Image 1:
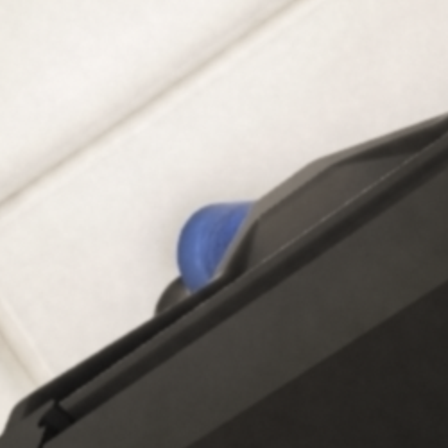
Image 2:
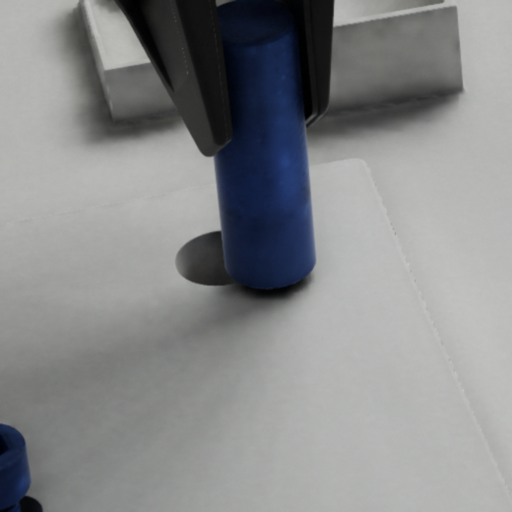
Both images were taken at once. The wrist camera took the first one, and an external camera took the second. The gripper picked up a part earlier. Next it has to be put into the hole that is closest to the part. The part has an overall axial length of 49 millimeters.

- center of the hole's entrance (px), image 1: [203, 323]
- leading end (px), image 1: [219, 254]
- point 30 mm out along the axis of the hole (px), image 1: [298, 338]
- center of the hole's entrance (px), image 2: [221, 257]
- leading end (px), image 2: [270, 264]
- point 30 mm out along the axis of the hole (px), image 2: [201, 113]
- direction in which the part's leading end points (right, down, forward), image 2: [0.08, 0.80, 0.60]
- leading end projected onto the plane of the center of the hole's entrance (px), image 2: [271, 272]
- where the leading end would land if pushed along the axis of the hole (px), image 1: [214, 254]

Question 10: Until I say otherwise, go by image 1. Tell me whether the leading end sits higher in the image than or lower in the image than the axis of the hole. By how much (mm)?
higher, 10.8 mm

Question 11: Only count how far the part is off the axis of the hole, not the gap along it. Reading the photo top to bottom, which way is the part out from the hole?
Toward the top

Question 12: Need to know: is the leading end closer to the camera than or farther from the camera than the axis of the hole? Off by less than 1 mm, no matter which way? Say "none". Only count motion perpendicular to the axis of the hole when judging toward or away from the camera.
none

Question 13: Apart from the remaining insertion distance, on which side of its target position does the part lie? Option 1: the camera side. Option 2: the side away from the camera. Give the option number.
2

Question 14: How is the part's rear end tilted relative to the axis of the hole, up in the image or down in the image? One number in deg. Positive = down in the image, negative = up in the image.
-1.3
